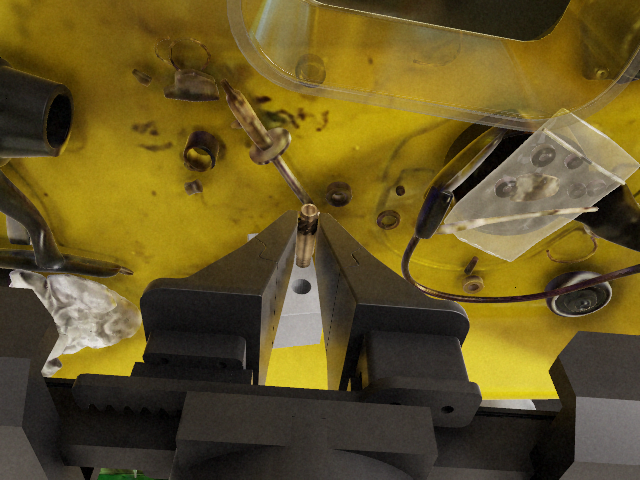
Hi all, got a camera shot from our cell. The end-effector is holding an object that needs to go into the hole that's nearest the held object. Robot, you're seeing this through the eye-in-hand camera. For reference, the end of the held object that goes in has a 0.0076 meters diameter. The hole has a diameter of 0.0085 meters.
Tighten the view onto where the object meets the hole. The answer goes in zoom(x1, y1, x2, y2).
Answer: zoom(240, 180, 370, 310)
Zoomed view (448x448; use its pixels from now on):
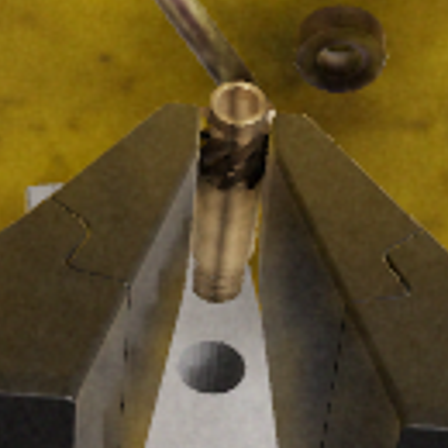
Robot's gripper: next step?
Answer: Tilt the object's back end 8° to the far side, pivoting on its leading end. Move the object 0.5 mm right and 3.2 mm to the near side. Then push it straight in.
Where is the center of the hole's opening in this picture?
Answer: [211, 367]
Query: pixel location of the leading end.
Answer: [216, 279]
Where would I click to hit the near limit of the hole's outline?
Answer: [208, 394]
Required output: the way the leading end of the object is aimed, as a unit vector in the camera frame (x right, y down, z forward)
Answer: [-0.10, 0.60, 0.80]
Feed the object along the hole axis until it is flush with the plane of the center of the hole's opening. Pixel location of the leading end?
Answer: [209, 346]
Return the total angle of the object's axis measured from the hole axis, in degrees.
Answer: 8°
